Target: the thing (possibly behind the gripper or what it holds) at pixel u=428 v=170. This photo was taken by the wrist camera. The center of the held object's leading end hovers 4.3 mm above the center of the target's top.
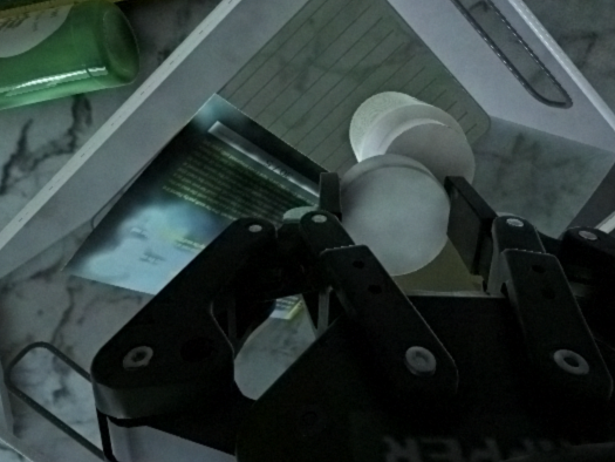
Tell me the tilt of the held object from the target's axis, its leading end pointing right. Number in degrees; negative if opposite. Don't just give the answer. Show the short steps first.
Leading end at [386, 207]
10 mm back along its center line: [390, 216]
If it were straight, that would be at [391, 216]
The difference has a component of 0.4 px left
At about 2.48 px/mm, that's 0.4 / 2.48 = 0.2 mm
Its back end leans asin(0.2 / 10) = 1° that way, so its leading end points right
Answer: +1

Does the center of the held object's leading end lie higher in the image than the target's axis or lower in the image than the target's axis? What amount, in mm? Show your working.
Leading end at [386, 207], target at [428, 170]
Gap along the axis ≈ 4.3 mm
Pushed straight on, it lands at [384, 203]
Its miss has a component of 32.9 px down in the image
Scale that way ≈ 2.22 px/mm
Offset = 32.9 / 2.22 = 14.8 mm
Answer: 14.8 mm lower

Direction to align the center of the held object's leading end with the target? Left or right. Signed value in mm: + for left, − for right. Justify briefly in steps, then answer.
Leading end at [386, 207], target at [428, 170]
Gap along the axis ≈ 4.3 mm
Pushed straight on, it lands at [384, 203]
Its miss has a component of 41.9 px left
Scale that way ≈ 2.3 px/mm
Offset = 41.9 / 2.3 = 18.2 mm
Answer: -18.2

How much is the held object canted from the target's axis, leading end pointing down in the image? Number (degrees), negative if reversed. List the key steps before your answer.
Leading end at [386, 207]
10 mm back along its center line: [390, 216]
If it were straight, that would be at [391, 216]
The difference has a component of 0.4 px down in the image
At about 2.35 px/mm, that's 0.4 / 2.35 = 0.2 mm
Its back end leans asin(0.2 / 10) = 1° that way, so its leading end points up in the image
Answer: -1

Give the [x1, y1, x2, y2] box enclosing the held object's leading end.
[331, 153, 441, 257]

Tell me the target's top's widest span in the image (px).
97

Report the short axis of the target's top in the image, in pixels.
89

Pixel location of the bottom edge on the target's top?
[425, 215]

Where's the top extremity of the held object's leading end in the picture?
[388, 153]

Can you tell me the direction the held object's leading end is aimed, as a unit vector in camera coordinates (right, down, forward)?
[-0.01, -0.22, 0.98]

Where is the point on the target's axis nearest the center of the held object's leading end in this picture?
[431, 173]
